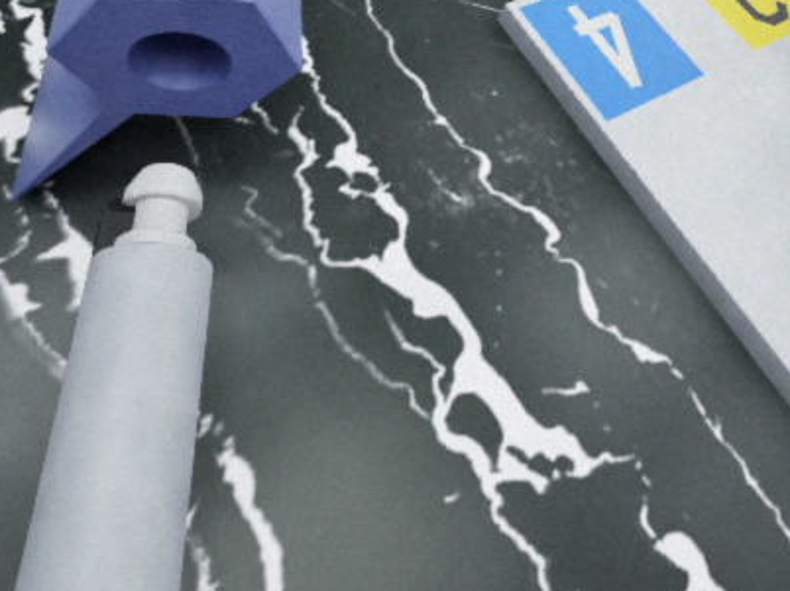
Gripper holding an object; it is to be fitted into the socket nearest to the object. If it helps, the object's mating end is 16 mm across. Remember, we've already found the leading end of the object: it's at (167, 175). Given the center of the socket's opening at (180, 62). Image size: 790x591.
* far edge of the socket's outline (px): (177, 89)
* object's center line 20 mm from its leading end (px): (145, 310)
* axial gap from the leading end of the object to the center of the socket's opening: 19.3 mm
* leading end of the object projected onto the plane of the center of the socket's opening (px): (178, 68)
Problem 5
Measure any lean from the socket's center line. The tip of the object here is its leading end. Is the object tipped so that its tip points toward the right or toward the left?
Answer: Its tip points toward the right.
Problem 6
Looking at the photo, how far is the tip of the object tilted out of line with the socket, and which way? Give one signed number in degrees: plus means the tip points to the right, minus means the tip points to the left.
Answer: 3.0°
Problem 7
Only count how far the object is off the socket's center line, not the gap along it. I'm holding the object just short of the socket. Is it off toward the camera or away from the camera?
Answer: It's off away from the camera.
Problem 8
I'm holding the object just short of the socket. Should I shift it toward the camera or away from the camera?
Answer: I should shift it toward the camera.
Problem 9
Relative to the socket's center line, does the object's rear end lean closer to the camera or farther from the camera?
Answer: closer
